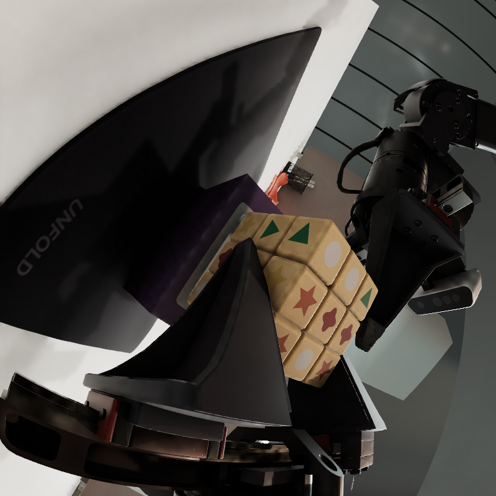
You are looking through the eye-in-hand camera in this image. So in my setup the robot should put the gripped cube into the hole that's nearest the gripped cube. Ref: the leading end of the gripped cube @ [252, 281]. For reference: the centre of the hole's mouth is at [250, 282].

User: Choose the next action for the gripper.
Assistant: Tilt the gripped cube's rear end 10.0° toward the top of the picture and 2.4° to the far side, pivoting on its leading end. Twist it 2.9° clockwise, as seen from its rear end. Shift the gripped cube 0.5 mm toward the bottom of the picture and 4.8 mm to the far side. Then guide it straight in.
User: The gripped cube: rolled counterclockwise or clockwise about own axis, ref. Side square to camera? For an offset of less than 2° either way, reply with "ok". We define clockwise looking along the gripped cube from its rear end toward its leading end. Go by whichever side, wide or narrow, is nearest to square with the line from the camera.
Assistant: Clockwise
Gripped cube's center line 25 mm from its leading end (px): [279, 295]
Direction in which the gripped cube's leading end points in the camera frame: [-0.52, -0.17, 0.84]
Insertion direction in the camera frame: [-0.60, -0.01, 0.80]
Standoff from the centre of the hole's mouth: 7.1 mm
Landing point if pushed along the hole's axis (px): [244, 280]
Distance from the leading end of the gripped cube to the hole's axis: 4.8 mm
